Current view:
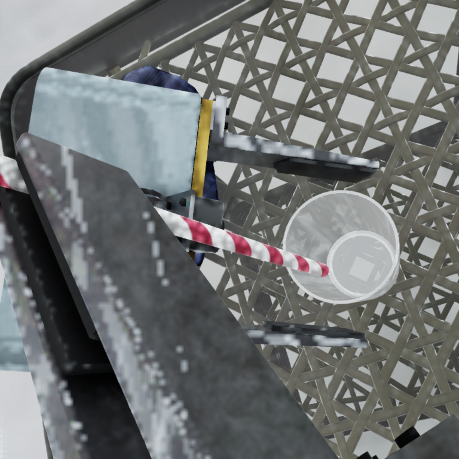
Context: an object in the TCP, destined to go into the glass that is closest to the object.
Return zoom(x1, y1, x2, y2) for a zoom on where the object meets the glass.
zoom(219, 120, 459, 360)
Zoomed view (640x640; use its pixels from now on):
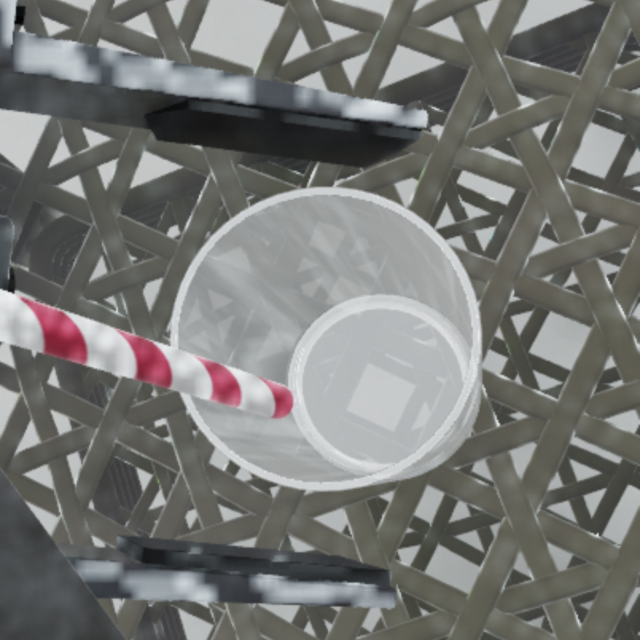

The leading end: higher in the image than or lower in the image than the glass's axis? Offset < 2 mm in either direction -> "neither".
lower

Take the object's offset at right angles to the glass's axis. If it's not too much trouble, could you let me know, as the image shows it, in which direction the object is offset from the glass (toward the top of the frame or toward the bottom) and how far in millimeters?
Toward the bottom of the frame, 12.3 mm

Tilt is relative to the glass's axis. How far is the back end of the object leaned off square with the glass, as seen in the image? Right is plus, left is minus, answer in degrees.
-15°

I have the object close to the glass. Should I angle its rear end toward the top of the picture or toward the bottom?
Bottom

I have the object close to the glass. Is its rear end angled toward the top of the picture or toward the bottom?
Top

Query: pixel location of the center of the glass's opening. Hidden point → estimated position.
(318, 335)

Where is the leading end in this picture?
(277, 401)

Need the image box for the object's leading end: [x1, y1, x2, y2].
[261, 384, 293, 419]

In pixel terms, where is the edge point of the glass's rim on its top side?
(312, 194)

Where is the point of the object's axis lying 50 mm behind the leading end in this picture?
(135, 357)

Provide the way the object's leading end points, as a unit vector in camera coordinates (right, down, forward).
[0.60, 0.21, 0.77]

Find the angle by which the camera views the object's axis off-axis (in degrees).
27 degrees

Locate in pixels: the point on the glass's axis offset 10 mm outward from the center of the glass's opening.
(310, 329)

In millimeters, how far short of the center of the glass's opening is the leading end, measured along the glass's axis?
Hard to tell when looking along the axis: roughly 0 to 12 mm. A look from the side would settle it.

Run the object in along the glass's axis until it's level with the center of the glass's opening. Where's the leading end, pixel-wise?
(280, 402)
